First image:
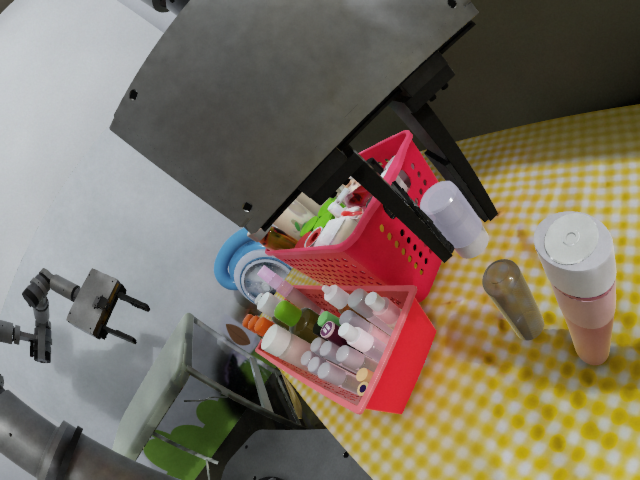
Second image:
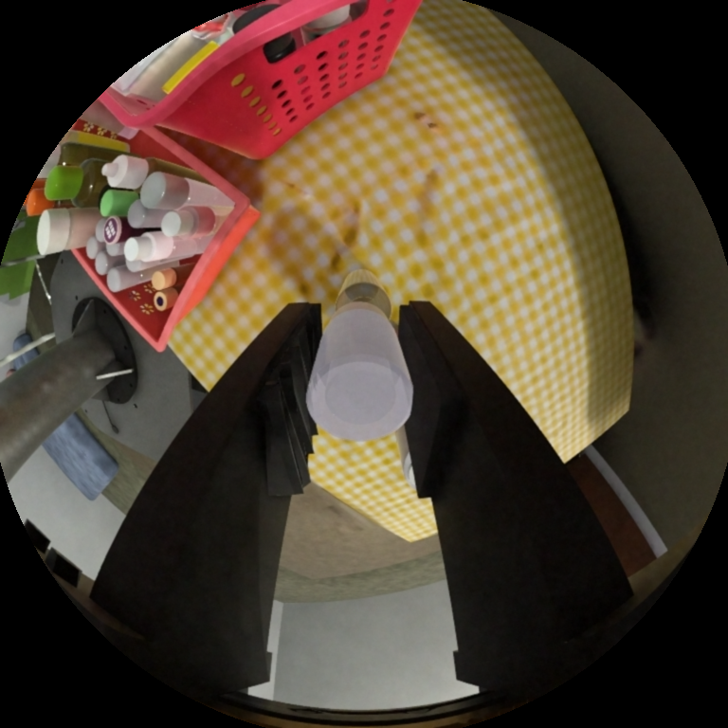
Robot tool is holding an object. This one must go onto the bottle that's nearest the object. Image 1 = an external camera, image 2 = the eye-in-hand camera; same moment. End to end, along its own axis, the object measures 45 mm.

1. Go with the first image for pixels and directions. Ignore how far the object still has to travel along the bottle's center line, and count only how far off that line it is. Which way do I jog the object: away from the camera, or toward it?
toward
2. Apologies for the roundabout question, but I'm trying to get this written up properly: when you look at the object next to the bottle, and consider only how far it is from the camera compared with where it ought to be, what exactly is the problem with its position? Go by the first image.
It's too far from the camera
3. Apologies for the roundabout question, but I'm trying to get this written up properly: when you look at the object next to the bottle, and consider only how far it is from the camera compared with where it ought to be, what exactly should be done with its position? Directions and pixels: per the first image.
Move it closer to the camera
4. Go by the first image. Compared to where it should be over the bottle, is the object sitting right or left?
left
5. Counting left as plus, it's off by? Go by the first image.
2.7 mm
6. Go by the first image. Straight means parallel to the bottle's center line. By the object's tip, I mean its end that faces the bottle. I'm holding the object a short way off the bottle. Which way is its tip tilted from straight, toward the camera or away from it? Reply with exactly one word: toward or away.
away
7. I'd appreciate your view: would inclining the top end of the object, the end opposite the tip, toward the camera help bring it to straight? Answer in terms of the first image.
No
